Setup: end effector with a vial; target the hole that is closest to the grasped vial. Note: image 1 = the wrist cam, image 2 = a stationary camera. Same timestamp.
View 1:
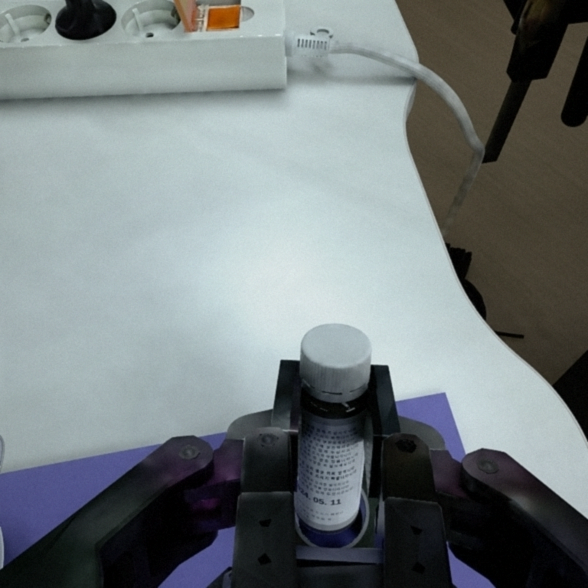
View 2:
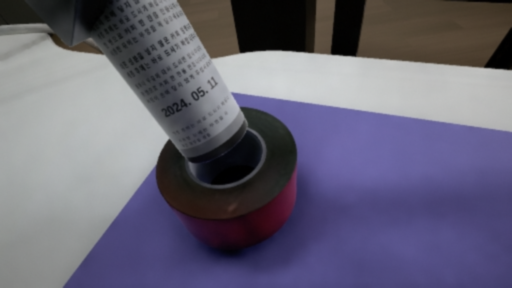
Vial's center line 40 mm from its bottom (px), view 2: (141, 28)
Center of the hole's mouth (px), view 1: (330, 510)
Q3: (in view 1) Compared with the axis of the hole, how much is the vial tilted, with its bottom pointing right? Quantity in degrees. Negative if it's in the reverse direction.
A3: -2.5
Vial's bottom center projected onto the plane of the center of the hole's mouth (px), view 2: (223, 156)
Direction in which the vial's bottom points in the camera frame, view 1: [-0.01, 0.83, 0.56]
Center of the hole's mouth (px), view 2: (225, 153)
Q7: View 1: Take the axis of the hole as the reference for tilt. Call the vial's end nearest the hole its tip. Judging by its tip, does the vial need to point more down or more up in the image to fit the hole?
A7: up
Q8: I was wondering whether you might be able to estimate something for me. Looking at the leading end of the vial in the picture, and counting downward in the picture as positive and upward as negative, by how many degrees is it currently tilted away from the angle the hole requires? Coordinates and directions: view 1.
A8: +25.9°
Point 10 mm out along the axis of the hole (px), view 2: (219, 134)
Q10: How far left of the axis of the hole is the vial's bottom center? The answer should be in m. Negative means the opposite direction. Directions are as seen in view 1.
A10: +0.002
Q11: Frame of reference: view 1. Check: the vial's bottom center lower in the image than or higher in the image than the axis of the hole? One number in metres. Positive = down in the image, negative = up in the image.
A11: 0.000
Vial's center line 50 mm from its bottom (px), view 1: (332, 411)
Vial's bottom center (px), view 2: (218, 142)
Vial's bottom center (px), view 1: (326, 507)
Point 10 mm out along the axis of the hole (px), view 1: (330, 505)
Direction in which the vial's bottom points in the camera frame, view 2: [0.46, 0.77, 0.45]
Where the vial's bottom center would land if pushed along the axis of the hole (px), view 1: (326, 511)
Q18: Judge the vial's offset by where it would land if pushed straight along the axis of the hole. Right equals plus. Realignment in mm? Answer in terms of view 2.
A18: 1 mm
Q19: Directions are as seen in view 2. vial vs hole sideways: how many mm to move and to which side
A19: 1 mm, right
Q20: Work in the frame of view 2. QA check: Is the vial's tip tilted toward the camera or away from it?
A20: The tip is tilted 21.8° toward the camera.
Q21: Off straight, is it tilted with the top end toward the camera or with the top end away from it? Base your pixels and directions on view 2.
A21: Top away
